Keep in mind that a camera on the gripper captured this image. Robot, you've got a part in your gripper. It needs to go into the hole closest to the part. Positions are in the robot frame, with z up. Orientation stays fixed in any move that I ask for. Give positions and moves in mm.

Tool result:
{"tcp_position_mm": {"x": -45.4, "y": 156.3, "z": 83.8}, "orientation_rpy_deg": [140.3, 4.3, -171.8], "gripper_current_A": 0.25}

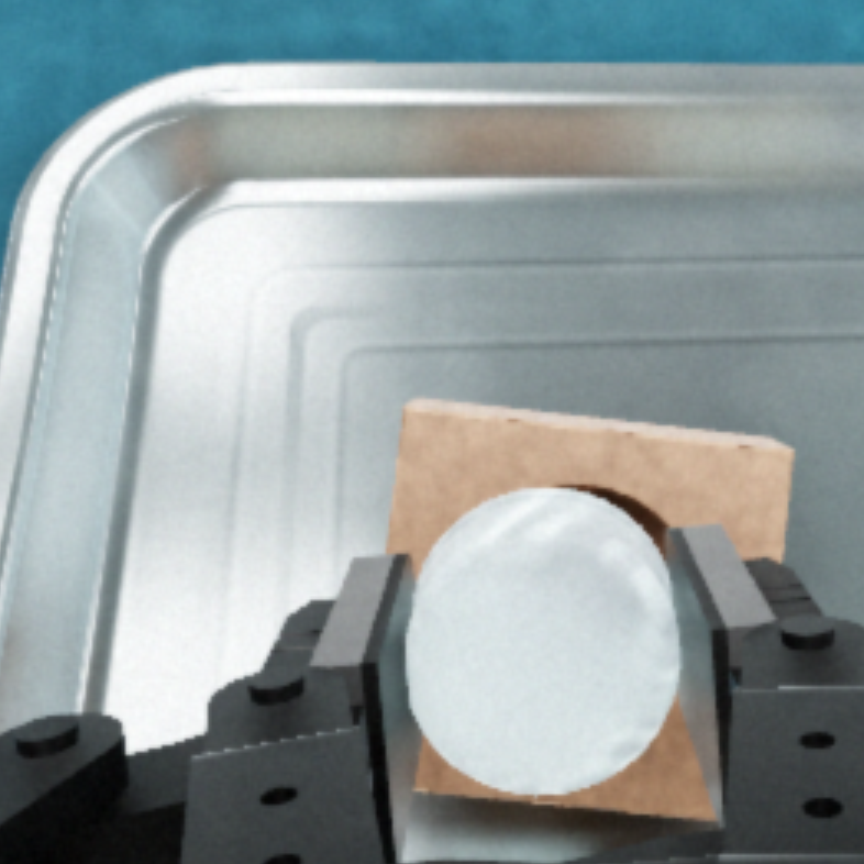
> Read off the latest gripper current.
0.25 A
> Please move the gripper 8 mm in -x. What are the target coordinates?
{"x": -53.4, "y": 156.3, "z": 83.8}
